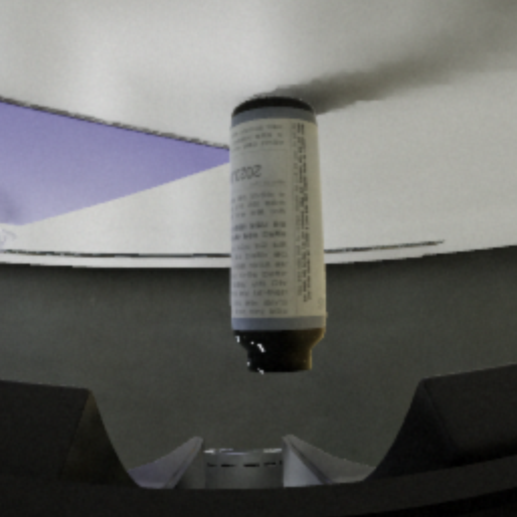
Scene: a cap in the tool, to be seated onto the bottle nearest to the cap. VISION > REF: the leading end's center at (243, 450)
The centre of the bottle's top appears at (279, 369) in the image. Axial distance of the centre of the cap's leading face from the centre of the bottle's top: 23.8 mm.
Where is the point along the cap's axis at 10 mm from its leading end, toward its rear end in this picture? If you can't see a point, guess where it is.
(244, 486)
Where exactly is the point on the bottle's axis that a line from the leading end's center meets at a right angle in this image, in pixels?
(280, 457)
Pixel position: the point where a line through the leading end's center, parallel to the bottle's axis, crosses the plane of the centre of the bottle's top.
(243, 366)
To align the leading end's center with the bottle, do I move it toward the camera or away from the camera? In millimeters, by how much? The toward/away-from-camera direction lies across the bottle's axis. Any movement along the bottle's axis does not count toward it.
Hard to tell from this view: probably between 17 mm toward and 3 mm away. A closer look or another angle would help.
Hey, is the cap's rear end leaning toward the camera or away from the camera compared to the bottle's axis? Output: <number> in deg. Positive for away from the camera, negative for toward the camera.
-11
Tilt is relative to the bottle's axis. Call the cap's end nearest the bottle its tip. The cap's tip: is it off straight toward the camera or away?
Away, by 11°.
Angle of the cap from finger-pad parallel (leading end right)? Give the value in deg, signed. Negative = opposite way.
0
